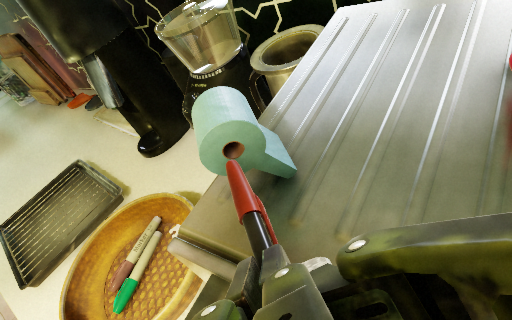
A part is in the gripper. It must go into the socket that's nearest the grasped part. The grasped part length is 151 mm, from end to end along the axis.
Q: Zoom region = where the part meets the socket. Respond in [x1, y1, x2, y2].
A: [170, 120, 280, 230]
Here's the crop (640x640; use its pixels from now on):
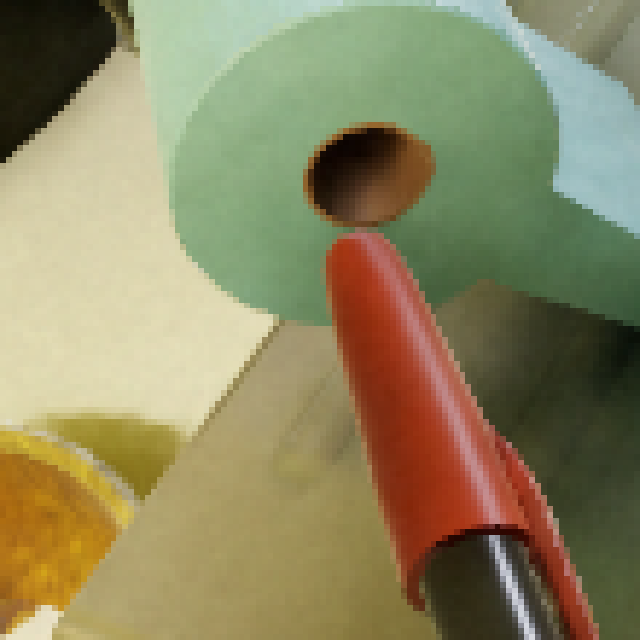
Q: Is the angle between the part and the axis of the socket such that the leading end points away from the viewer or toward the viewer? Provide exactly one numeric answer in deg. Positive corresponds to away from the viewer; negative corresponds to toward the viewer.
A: -4.4
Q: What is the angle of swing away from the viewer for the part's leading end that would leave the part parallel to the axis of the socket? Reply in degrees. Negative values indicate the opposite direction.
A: 4.4
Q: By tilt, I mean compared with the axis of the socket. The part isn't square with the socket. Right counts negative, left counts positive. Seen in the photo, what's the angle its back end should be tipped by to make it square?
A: 1.8°
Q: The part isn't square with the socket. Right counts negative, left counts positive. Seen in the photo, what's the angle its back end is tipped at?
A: -1.8°
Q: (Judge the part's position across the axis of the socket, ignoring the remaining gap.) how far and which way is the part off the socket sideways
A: 3.4 mm left
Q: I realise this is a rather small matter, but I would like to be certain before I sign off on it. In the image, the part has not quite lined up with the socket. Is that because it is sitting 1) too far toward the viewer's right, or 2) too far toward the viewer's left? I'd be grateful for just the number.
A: 2
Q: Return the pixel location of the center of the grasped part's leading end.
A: [357, 255]
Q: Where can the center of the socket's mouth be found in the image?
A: [369, 175]
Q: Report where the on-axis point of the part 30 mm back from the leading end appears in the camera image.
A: [447, 503]
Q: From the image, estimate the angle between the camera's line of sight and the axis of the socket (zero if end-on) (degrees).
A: 37.6°
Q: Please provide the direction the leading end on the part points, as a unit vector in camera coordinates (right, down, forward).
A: [-0.29, -0.65, 0.70]
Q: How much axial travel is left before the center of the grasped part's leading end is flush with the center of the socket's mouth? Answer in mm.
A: 12.8 mm
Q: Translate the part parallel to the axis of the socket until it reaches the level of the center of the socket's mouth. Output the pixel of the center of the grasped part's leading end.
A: [332, 173]
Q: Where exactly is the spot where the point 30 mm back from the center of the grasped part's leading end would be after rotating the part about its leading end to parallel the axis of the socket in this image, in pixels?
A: [430, 489]
